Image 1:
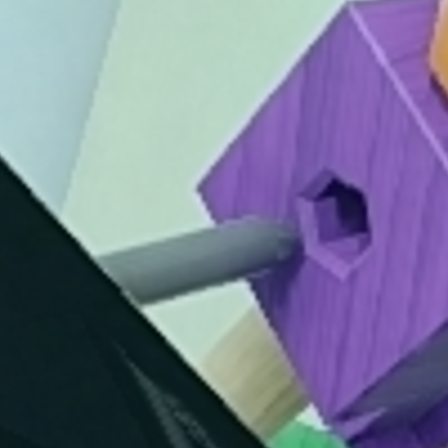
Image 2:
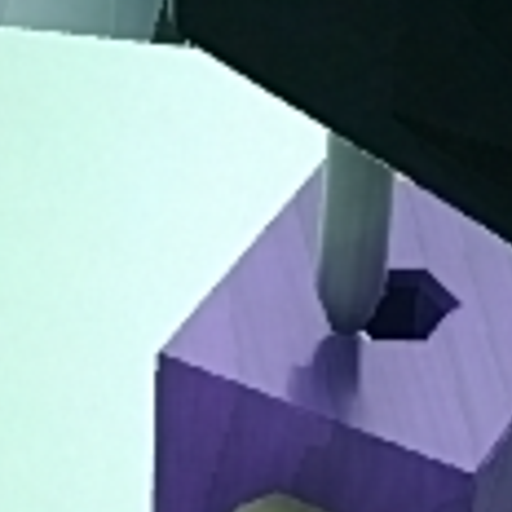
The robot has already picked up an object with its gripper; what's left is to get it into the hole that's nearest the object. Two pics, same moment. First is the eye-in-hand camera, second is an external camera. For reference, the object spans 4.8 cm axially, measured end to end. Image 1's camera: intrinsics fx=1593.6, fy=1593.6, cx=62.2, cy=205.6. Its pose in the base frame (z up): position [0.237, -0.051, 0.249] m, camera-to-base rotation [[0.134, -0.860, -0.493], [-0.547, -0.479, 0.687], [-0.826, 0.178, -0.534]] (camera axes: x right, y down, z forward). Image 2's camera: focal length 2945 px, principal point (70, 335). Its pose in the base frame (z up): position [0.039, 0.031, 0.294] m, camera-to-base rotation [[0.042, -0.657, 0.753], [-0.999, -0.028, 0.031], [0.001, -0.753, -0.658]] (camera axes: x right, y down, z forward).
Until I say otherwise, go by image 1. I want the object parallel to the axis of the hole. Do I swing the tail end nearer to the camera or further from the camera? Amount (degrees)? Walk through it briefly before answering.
If it were straight, the object would be seen about 50° from end-on
It's seen about 50° from end-on
Its tail end leans 50 - 50 = 0°
Final answer: 0°
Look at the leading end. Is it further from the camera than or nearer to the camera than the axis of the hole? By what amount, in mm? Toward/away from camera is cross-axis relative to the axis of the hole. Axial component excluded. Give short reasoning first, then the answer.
Image 1: leading end at (290, 236), hole at (333, 224)
Image 2: leading end at (346, 326), hole at (396, 304)
Let g be the gap along the axis, d the offset away from image 1's camera, and s the offset downward in image 1
s ≈ 0.1 mm
In image 1 it looks 3.3 mm out along the axis: 0.75 g + 0.66 d = 3.3
In image 2 it looks -1.7 mm out along the axis: 0.76 g - 0.46 d - 0.46 s = -1.7
Solving: g = 0.5 mm, d = 4.4 mm
Final answer: 4.4 mm further
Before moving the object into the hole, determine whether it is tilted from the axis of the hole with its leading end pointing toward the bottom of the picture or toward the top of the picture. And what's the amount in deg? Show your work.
Leading end at (290, 236)
10 mm back along its center line: (184, 264)
If it were straight, that would be at (184, 263)
The difference has a component of 1.4 px toward the bottom of the picture
At about 14.21 px/mm, that's 1.4 / 14.21 = 0.1 mm
Its tail end leans asin(0.1 / 10) = 1° that way, so its leading end points toward the top of the picture
Final answer: 1° up
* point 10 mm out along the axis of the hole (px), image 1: (226, 251)
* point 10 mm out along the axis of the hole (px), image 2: (409, 180)
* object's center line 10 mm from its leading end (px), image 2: (357, 202)
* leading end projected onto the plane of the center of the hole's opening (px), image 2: (345, 332)
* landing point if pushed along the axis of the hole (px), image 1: (295, 235)
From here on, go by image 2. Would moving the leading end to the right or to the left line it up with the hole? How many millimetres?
3.0 mm right
